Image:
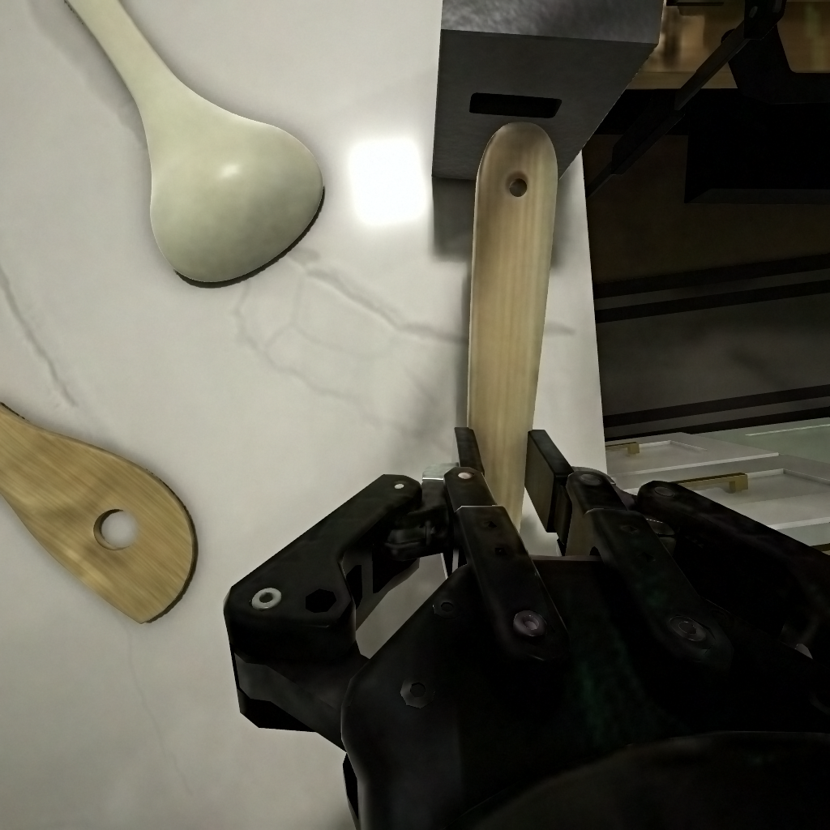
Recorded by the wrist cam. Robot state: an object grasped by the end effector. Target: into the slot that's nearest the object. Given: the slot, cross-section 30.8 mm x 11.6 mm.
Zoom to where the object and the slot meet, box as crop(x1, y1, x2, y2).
crop(330, 10, 710, 390)
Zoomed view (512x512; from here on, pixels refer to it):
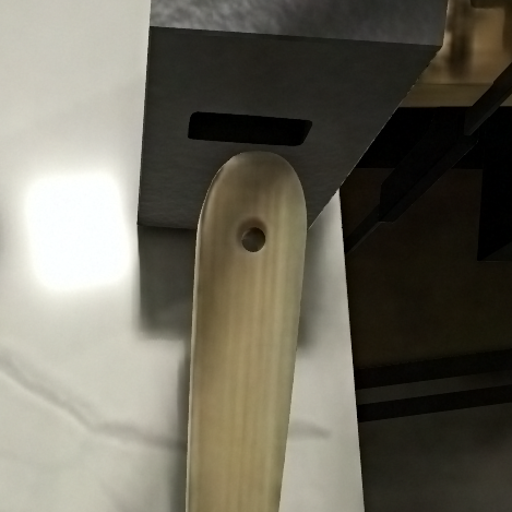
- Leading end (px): (257, 156)
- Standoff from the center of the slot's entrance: 7.7 mm
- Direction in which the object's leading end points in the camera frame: [0.05, -0.98, -0.17]

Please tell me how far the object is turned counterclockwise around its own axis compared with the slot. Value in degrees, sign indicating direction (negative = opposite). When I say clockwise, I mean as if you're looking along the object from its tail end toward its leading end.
-0.6
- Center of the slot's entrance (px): (248, 129)
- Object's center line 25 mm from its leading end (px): (248, 261)

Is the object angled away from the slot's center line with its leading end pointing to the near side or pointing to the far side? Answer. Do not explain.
Near side

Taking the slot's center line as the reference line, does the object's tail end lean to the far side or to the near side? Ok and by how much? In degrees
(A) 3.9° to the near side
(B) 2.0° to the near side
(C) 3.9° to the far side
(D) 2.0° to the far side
C
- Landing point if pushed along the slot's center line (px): (259, 124)

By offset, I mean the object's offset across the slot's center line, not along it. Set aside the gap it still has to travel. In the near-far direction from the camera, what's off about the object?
It's too near the camera.

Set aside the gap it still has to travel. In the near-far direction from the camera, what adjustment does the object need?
Move it farther from the camera.
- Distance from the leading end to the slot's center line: 3.5 mm
